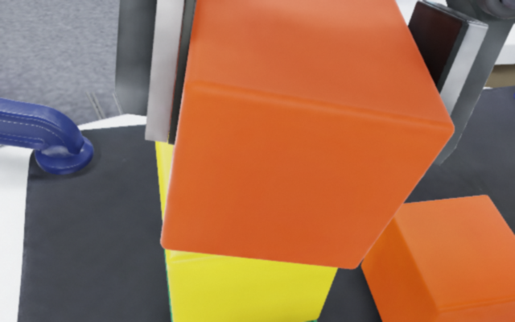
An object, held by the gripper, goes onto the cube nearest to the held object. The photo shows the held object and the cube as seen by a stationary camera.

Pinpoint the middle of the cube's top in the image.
(244, 180)
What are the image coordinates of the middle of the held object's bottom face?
(258, 185)
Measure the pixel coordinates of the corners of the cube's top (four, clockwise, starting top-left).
(154, 130), (302, 118), (351, 239), (166, 264)
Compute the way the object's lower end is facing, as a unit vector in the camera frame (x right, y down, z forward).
[-0.23, 0.68, 0.70]
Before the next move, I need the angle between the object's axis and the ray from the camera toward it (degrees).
43°
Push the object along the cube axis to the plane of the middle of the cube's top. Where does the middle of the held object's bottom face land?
(257, 195)
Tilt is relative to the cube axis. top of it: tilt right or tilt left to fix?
left
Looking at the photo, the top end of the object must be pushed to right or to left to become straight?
left
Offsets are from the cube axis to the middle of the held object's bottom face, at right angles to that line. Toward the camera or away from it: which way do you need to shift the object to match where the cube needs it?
Away
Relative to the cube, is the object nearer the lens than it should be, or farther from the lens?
Nearer
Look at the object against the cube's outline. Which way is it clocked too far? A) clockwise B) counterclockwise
A
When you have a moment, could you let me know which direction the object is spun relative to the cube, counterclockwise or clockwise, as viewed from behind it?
Clockwise
